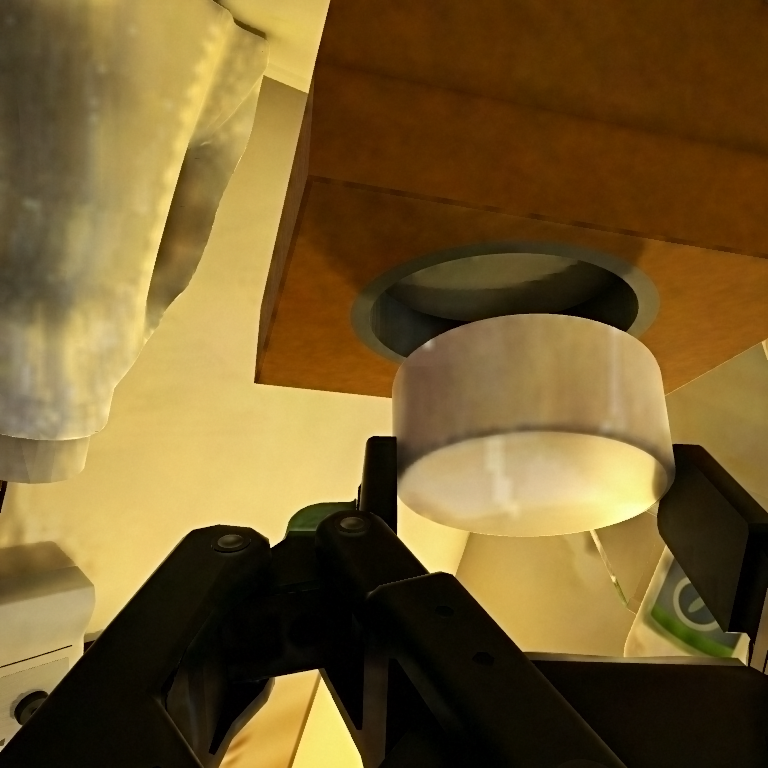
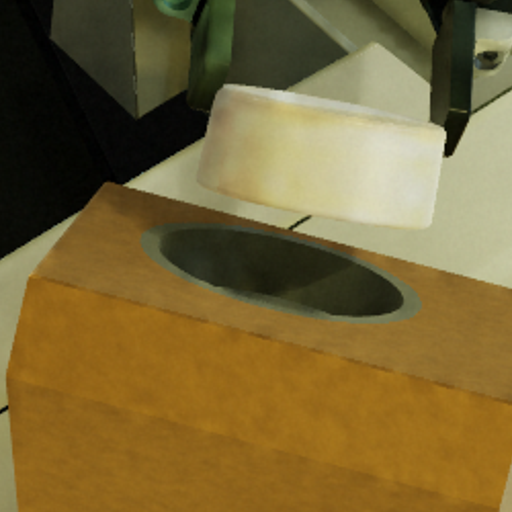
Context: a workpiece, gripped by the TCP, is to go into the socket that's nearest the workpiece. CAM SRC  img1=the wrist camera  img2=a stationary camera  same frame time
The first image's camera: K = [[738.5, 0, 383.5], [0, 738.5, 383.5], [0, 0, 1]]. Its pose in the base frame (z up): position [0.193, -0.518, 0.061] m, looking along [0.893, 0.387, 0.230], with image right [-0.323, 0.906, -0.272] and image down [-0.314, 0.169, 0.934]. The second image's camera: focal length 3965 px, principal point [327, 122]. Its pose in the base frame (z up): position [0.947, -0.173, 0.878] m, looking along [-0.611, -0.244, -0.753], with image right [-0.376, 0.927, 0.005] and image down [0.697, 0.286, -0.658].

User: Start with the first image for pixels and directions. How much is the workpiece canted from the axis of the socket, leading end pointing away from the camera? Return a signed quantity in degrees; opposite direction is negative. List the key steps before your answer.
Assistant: If it were straight, the workpiece would be seen about 69° from end-on
It's seen about 59° from end-on
Its rear end leans 69 - 59 = 10° toward the camera, so its leading end points away from the camera
=> 10
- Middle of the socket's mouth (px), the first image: [500, 322]
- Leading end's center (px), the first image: [522, 387]
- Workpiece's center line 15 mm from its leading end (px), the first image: [526, 444]
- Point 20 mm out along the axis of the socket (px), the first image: [503, 397]
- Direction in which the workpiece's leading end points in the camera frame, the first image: [0.03, -0.86, 0.51]
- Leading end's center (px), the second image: [312, 206]
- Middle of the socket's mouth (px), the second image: [281, 271]
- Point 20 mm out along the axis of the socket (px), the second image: [299, 198]
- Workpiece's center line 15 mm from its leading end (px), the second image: [323, 149]
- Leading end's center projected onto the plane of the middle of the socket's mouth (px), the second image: [295, 272]
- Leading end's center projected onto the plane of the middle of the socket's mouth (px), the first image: [518, 319]
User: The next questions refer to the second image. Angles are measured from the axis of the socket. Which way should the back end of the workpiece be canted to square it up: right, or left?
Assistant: It should be canted right.
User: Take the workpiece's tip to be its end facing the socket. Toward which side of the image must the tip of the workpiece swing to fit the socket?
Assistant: Left
